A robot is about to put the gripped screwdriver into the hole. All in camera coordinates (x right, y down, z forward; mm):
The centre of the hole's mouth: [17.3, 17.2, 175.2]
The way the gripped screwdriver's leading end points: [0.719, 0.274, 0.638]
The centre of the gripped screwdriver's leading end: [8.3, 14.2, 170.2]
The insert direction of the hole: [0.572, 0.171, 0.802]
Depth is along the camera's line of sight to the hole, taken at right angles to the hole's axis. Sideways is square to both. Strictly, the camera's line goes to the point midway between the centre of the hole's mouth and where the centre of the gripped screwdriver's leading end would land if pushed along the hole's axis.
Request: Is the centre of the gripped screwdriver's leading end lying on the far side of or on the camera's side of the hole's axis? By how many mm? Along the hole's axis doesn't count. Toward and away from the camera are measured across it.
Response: far side, 4.5 mm

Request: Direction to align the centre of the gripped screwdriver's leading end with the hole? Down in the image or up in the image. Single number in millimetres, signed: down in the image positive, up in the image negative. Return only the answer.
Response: 0.9

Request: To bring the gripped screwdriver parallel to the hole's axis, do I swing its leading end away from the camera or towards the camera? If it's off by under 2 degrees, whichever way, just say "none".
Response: away

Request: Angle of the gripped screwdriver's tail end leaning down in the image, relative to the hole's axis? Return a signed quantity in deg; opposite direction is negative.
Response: -5
